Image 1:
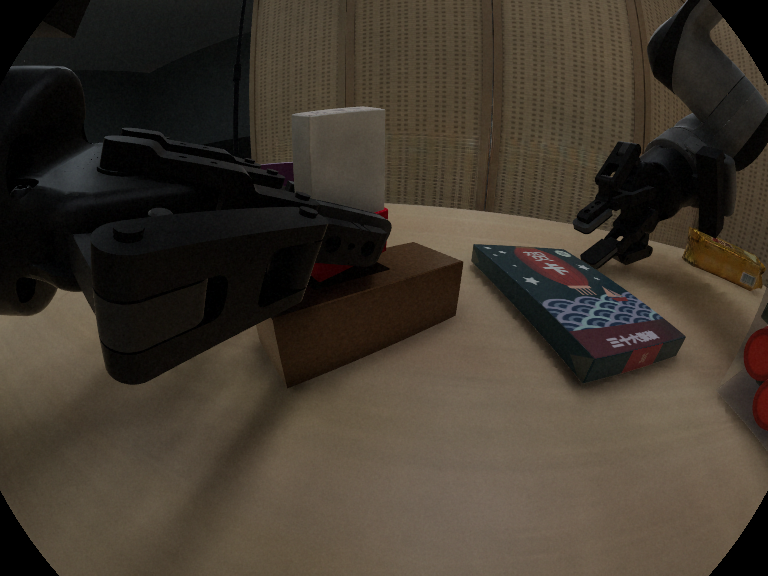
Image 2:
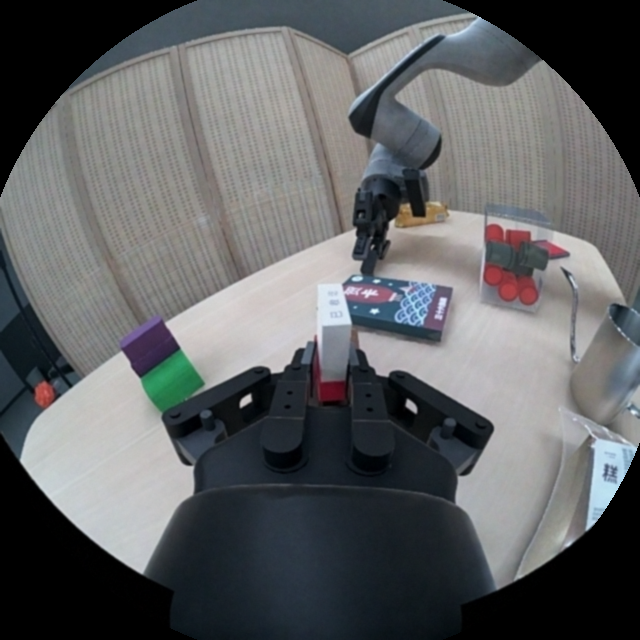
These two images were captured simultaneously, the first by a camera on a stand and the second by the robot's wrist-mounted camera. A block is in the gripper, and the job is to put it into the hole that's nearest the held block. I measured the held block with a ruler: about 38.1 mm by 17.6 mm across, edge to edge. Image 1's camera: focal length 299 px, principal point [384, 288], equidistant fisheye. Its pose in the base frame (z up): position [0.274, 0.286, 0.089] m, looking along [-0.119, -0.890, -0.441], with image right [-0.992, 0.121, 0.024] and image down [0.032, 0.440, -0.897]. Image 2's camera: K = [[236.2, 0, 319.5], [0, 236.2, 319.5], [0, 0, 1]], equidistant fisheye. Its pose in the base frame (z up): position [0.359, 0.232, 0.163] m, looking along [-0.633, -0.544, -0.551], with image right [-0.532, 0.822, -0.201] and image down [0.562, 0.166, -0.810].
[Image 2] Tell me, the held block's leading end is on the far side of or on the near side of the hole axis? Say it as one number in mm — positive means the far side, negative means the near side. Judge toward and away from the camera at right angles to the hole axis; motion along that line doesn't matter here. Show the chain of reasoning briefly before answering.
Image 2: leading end at [329, 376], hole at [333, 383]
Image 1: leading end at [343, 257], hole at [344, 271]
Let g be the gap along the axis, d the offset away from image 2's camera, and s the offset to the right in image 2
s ≈ -0.9 mm
In image 2 it looks 5.0 mm out along the axis: 0.66 g + 0.76 d = 5.0
In image 1 it looks 6.8 mm out along the axis: 0.92 g + 0.26 d - 0.29 s = 6.8
Solving: g = 7.0 mm, d = 0.5 mm
Answer: 0.5
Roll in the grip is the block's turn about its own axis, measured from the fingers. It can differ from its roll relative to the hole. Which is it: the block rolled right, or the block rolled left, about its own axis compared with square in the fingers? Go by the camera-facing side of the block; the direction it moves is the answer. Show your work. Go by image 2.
Across its leading end, its midline runs from [317, 377] to [342, 375]
Square in the fingers, that would run from [317, 376] to [342, 377]
So it's rolled about 7° right
Answer: right
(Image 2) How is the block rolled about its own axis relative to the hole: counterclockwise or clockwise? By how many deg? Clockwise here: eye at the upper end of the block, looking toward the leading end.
6° counterclockwise
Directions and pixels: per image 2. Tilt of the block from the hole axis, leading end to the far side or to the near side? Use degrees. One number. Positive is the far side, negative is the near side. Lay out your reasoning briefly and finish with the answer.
If it were straight, the block would be seen about 43° from end-on
It's seen about 34° from end-on
Its upper end leans 43 - 34 = 9° to the near side, so its leading end points to the far side
Answer: 9
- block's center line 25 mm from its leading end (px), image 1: [341, 207]
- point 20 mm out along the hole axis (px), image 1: [343, 230]
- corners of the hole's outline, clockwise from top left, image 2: [321, 364], [345, 362], [347, 404], [318, 407]
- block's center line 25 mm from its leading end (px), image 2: [331, 353]
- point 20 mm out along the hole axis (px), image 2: [328, 363]
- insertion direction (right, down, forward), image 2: [0.20, 0.81, 0.55]
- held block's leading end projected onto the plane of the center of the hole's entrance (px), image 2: [331, 382]
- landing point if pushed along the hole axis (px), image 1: [344, 270]
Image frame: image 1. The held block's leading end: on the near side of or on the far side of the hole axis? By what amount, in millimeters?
1.1 mm to the far side
